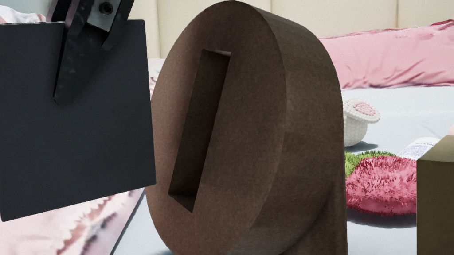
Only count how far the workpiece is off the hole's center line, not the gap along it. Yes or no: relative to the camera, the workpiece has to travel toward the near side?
Yes
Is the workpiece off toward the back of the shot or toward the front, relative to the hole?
Toward the back
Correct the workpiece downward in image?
Yes
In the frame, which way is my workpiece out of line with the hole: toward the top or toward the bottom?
top
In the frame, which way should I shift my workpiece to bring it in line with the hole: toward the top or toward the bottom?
bottom
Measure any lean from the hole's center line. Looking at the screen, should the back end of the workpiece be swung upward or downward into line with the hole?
upward
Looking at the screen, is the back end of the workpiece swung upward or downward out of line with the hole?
downward
